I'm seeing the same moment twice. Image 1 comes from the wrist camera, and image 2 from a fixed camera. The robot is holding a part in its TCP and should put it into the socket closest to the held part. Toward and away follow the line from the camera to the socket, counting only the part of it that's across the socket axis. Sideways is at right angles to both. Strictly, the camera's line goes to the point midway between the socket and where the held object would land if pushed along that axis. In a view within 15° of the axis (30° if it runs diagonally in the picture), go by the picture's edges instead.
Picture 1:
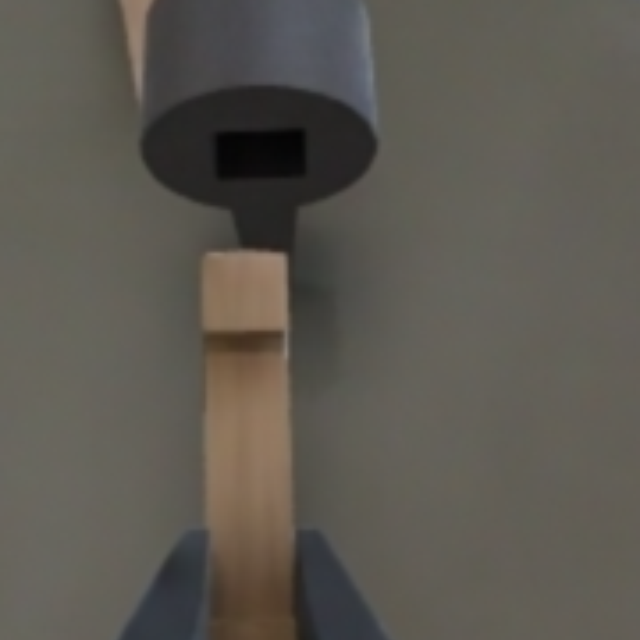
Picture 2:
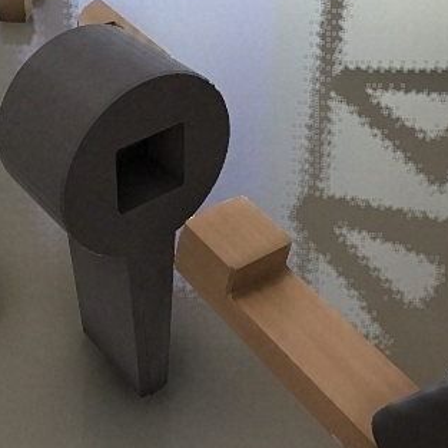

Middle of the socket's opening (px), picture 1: (259, 155)
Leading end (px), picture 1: (243, 255)
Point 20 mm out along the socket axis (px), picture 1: (262, 282)
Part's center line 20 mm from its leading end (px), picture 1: (247, 401)
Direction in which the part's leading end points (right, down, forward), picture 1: [-0.03, -0.96, 0.28]
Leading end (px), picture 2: (203, 226)
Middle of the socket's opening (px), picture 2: (151, 168)
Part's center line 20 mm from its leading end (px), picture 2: (302, 322)
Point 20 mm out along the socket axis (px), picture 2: (235, 234)
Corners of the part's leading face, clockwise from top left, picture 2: (177, 214), (238, 187), (225, 237), (168, 264)
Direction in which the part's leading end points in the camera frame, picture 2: [-0.52, -0.54, 0.67]
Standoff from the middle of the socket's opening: 15.8 mm
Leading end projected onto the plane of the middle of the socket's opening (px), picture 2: (138, 174)
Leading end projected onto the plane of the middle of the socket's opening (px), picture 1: (242, 156)

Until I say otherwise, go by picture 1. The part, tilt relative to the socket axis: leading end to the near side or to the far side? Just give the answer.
Near side

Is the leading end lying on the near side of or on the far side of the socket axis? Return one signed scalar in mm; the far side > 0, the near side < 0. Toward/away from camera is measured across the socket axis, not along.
0.2

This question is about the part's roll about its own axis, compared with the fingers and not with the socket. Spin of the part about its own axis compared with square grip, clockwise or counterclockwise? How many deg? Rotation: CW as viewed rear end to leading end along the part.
0.1 degrees clockwise

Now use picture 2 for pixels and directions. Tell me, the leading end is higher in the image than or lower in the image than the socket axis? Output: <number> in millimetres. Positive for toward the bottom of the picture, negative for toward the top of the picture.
2.0

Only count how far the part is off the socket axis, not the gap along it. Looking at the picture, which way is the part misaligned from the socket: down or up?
Down
